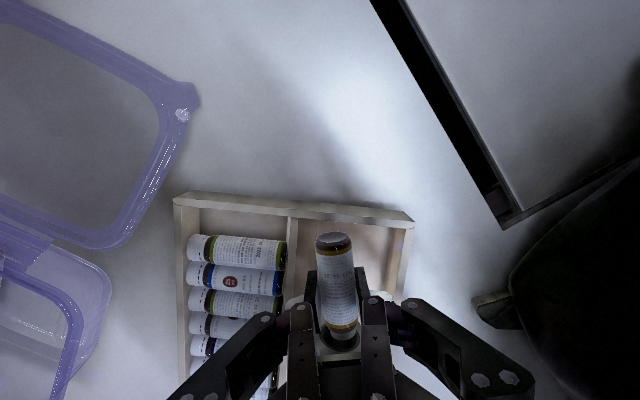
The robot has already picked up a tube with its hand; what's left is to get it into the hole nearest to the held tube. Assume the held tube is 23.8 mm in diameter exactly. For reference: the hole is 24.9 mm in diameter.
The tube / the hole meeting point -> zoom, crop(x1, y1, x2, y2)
crop(300, 220, 470, 390)
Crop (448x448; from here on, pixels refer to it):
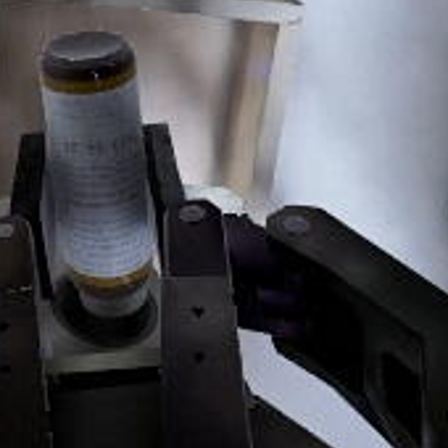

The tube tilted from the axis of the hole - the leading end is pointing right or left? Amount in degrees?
13 deg right

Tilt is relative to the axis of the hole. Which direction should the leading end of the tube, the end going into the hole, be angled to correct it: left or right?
left

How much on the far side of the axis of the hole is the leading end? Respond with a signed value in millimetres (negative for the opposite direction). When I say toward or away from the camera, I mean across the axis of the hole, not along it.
2.4

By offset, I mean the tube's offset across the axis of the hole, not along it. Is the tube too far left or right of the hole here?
right

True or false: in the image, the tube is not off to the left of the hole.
True

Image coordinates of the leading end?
(113, 292)

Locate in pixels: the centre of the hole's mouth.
(104, 303)

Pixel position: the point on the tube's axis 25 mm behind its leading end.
(104, 210)

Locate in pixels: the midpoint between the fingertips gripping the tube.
(99, 162)

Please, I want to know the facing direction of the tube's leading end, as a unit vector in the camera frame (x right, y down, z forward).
[0.12, 0.97, 0.23]

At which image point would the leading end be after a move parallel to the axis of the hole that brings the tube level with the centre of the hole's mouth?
(112, 299)

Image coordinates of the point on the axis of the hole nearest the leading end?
(105, 297)
